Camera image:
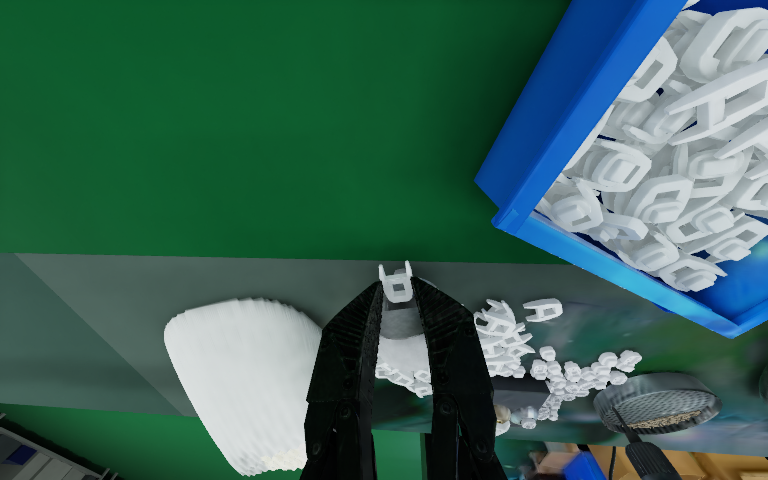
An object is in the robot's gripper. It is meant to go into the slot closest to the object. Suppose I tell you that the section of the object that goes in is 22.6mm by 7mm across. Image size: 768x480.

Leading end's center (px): [401, 299]
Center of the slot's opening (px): [402, 303]
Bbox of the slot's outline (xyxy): [384, 295, 420, 311]
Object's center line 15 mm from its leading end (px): [397, 282]
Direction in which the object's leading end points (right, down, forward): [0.21, 0.91, 0.36]
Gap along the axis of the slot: 0.23 cm
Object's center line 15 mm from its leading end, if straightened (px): [397, 284]
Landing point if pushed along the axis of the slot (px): [401, 301]
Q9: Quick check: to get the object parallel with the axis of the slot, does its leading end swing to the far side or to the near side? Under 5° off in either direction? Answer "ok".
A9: Far side
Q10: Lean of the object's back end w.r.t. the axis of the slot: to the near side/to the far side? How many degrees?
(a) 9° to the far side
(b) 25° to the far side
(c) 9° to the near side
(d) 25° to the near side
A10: a
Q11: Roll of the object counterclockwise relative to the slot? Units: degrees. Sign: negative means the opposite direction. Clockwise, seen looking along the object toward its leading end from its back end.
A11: 1
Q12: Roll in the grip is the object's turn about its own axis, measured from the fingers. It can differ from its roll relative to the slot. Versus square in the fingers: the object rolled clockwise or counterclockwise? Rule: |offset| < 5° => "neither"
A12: neither
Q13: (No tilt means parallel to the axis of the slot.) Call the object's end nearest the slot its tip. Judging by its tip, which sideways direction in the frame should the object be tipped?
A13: Right
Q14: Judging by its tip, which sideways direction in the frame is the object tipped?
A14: Left
